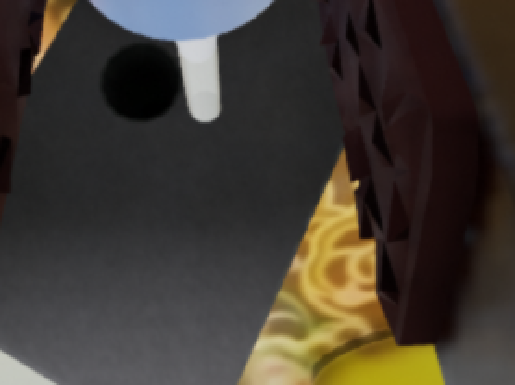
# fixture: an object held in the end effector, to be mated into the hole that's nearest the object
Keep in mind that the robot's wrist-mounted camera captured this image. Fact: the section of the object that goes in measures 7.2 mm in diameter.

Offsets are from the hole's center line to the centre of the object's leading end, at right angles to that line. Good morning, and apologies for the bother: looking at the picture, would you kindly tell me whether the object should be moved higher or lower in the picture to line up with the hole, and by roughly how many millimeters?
Higher, by 4.8 mm
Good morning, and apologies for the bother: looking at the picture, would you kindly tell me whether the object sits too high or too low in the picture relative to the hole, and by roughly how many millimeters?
Too low, by 4.8 mm
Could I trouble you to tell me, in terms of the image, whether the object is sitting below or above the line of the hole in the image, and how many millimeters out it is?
Below, 4.8 mm
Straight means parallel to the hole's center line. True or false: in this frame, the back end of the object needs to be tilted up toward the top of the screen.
False
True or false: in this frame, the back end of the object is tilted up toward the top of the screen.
True
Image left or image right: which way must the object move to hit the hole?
Image left
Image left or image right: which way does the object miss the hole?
Image right
